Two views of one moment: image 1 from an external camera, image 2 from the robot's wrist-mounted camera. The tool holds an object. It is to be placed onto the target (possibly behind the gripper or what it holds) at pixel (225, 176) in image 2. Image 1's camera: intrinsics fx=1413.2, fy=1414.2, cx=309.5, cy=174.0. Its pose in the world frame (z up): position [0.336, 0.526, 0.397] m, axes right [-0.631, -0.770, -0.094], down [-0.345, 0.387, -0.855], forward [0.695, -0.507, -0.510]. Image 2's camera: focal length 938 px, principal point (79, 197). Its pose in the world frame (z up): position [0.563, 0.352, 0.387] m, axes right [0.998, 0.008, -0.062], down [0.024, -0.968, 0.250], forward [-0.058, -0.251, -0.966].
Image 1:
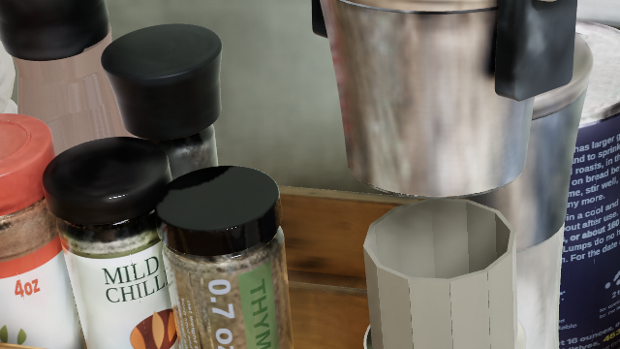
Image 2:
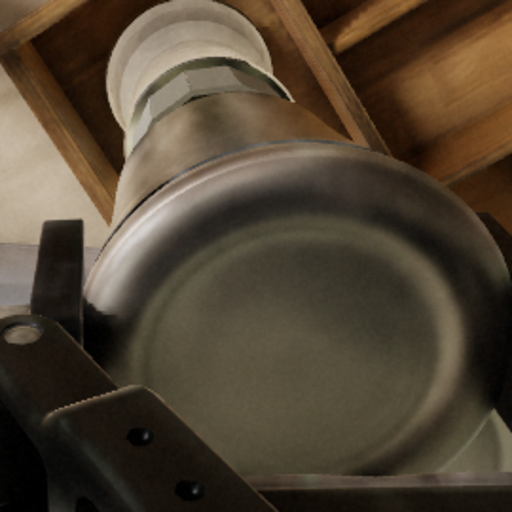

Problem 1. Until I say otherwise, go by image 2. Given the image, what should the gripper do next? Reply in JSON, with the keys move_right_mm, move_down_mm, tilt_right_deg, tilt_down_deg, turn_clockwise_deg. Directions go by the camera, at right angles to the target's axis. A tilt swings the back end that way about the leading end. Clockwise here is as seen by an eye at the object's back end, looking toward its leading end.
{"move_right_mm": 0.4, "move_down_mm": 0.1, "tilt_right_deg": -3, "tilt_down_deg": -7, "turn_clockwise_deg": 0}

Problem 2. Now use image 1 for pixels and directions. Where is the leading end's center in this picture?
(436, 162)

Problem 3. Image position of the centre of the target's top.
(439, 237)

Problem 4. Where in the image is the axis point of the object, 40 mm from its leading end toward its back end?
(436, 21)

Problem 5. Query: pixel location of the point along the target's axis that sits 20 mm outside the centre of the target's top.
(436, 177)

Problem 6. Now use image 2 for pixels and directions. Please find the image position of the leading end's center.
(233, 204)

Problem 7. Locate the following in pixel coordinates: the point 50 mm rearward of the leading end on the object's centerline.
(281, 325)

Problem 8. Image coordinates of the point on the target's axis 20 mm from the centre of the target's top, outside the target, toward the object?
(233, 198)

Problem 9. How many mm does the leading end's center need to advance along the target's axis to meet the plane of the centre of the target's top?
25.0 mm

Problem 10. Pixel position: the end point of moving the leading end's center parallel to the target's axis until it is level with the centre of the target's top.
(223, 176)

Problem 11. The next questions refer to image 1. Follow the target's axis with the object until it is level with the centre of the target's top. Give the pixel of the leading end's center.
(440, 238)
